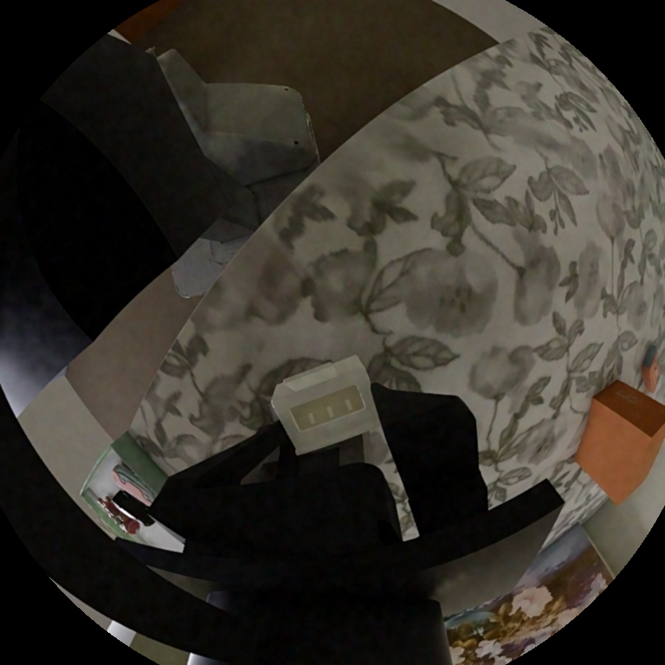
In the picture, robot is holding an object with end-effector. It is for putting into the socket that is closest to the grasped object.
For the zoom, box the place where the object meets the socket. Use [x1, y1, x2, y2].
[190, 280, 500, 590]
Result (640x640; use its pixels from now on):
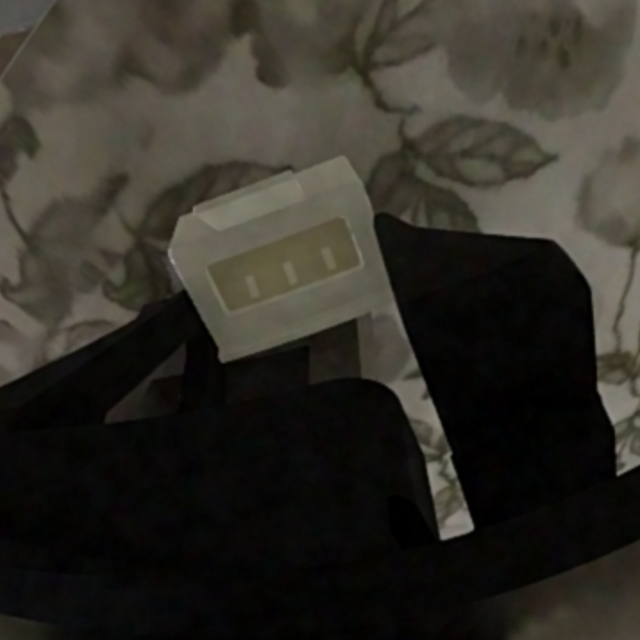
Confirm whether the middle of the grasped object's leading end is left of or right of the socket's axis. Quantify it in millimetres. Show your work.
Leading end at (307, 310), socket at (217, 397)
Gap along the axis ≈ 12.6 mm
Pushed straight in, it lands at (323, 344)
Its miss has a component of 118.6 px right
Scale that way ≈ 3.65 px/mm
Offset = 118.6 / 3.65 = 32.5 mm
Answer: Right, 32.5 mm
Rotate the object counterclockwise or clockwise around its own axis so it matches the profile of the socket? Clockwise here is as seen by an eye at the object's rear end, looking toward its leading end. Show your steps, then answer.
Across its leading end, its midline runs from (223, 338) to (392, 277)
Matched to the socket, that would run from (224, 331) to (394, 283)
So it's rolled about 8° counterclockwise
Answer: Clockwise
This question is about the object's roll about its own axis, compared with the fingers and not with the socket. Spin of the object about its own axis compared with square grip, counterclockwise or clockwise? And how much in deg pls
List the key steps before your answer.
Across its leading end, its midline runs from (223, 338) to (392, 277)
Square in the fingers, that would run from (224, 331) to (394, 283)
So it's rolled about 8° counterclockwise
Answer: Counterclockwise, 8 deg
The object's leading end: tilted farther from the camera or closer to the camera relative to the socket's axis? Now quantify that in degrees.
0 deg
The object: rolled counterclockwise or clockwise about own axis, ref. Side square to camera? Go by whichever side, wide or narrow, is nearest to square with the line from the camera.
Clockwise
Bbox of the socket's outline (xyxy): [122, 344, 310, 445]
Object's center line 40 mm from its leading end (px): (249, 177)
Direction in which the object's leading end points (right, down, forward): [0.35, 0.92, 0.19]
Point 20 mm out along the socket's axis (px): (184, 343)
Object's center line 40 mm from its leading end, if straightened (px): (248, 178)
